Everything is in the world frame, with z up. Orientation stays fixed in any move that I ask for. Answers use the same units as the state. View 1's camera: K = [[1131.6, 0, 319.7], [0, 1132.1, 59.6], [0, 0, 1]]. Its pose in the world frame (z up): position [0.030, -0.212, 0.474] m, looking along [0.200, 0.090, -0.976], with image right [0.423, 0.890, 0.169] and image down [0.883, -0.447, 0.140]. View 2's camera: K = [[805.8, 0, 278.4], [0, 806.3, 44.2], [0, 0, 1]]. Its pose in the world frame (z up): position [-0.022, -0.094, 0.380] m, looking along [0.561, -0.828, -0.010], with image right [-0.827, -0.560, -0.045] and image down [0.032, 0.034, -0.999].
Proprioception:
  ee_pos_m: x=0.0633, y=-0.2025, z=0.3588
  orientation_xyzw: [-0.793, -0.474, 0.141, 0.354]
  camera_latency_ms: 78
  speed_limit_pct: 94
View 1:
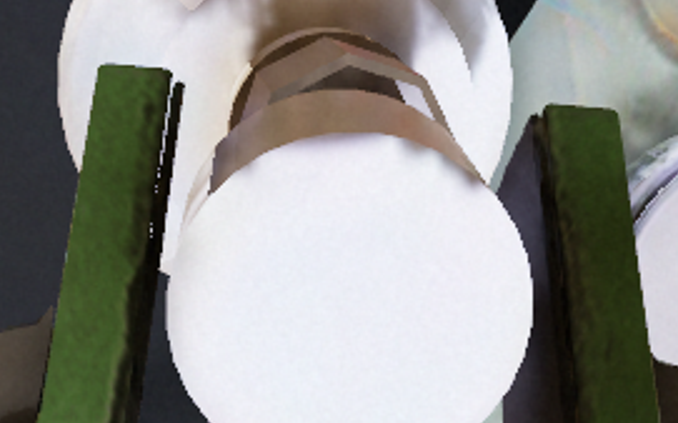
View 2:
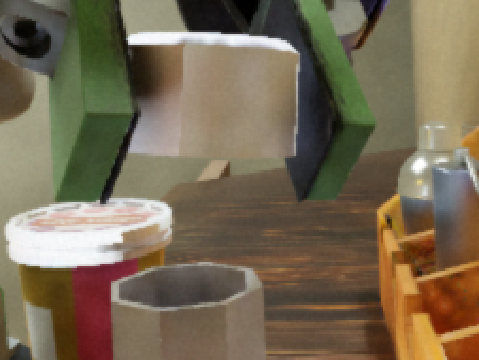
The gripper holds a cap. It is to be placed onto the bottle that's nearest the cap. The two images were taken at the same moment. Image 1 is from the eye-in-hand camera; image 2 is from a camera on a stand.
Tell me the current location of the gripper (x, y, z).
x=0.0633, y=-0.2025, z=0.3588
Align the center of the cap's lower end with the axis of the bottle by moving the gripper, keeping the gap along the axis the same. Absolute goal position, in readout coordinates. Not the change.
x=0.0632, y=-0.1956, z=0.3588
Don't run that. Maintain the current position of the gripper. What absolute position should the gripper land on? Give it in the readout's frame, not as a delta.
x=0.0633, y=-0.2025, z=0.3588
